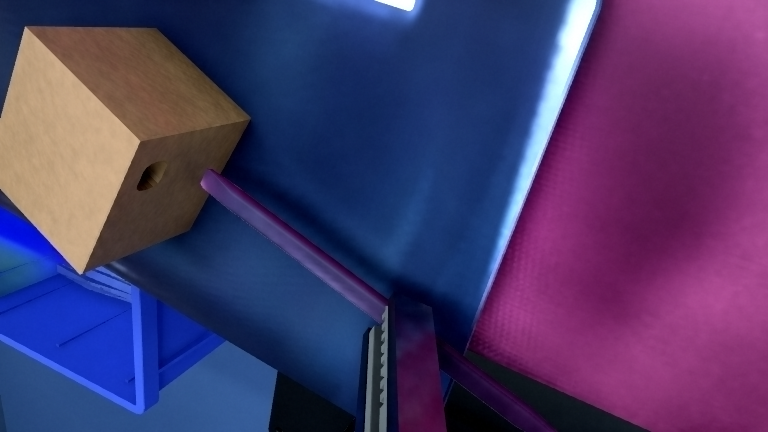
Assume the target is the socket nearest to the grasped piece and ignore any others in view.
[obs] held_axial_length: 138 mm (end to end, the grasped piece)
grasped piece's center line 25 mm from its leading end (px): (268, 224)
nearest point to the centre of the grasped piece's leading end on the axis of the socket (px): (178, 201)
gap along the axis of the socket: 11.8 mm
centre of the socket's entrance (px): (152, 175)
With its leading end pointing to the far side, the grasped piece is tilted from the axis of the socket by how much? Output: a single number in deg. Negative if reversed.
-1
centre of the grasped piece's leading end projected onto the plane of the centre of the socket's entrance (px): (178, 150)
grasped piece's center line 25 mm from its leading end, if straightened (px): (260, 231)
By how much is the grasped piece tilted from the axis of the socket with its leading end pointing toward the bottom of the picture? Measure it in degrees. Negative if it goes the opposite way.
7
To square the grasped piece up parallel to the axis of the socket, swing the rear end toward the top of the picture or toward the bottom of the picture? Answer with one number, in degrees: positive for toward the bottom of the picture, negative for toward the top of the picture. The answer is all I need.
7
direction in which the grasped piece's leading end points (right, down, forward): [-0.80, -0.59, 0.10]
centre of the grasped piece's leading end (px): (204, 176)
